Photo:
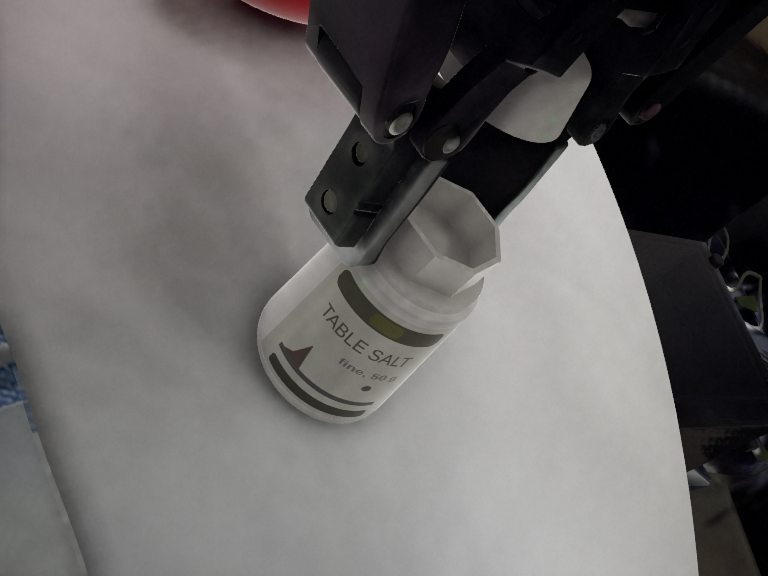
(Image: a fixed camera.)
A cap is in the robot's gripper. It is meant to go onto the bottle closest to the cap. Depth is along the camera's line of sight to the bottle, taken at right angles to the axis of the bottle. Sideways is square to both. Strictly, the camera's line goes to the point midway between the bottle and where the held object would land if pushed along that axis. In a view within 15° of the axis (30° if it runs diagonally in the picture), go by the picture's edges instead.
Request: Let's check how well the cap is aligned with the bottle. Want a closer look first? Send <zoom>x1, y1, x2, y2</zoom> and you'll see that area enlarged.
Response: <zoom>300, 0, 660, 360</zoom>
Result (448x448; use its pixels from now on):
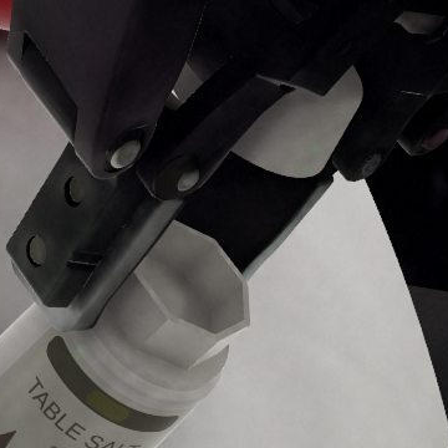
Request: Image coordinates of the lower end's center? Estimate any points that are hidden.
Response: x=247, y=108
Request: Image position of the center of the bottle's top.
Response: x=192, y=277
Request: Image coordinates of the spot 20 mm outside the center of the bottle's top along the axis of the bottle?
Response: x=258, y=211
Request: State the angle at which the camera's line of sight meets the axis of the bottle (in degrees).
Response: 54
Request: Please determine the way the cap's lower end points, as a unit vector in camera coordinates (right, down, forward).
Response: [-0.46, 0.62, 0.64]
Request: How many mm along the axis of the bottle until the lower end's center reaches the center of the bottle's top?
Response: 28.3 mm
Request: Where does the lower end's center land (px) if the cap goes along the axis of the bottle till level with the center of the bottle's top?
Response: x=158, y=209
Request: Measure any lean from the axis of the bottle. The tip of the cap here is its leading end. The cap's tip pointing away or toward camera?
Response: toward
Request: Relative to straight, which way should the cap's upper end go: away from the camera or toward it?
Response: Its upper end should go toward the camera.
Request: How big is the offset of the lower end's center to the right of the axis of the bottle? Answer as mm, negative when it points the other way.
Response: -13.5
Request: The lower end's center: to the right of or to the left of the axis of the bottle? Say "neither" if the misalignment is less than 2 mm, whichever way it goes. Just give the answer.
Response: left
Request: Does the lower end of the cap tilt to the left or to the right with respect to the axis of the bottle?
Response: right
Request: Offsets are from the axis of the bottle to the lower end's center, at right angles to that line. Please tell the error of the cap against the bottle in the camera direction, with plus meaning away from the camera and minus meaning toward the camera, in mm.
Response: +8.2 mm
